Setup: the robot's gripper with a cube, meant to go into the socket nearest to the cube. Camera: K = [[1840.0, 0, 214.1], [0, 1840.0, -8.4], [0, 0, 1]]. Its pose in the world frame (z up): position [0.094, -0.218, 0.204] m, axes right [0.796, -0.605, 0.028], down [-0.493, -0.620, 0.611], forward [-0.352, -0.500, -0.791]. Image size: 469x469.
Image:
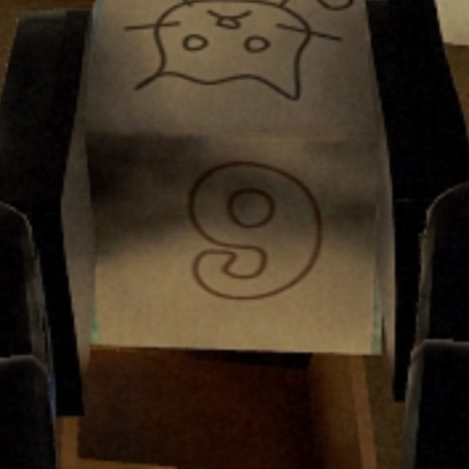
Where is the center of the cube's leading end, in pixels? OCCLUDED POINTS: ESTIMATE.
(243,249)
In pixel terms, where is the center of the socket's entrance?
(216,360)
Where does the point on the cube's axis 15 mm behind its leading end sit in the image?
(240,145)
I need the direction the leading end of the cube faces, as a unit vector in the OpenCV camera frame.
[0.03, 0.80, 0.60]
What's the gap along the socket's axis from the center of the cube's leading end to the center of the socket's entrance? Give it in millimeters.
17.7 mm
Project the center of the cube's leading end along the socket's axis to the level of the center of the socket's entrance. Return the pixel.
(212,358)
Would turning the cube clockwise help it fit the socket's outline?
No.
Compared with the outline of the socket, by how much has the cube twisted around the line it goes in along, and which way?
Clockwise, 6.2°.
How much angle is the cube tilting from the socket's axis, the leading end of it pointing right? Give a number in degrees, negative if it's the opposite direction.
+12.5
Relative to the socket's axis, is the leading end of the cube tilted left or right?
right
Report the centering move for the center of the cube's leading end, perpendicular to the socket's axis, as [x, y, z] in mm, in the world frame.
[0.3, -0.4, 0.1]
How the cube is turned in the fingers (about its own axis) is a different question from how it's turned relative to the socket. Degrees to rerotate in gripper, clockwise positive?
-4.9°
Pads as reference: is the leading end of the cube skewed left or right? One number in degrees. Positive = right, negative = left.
-0.3
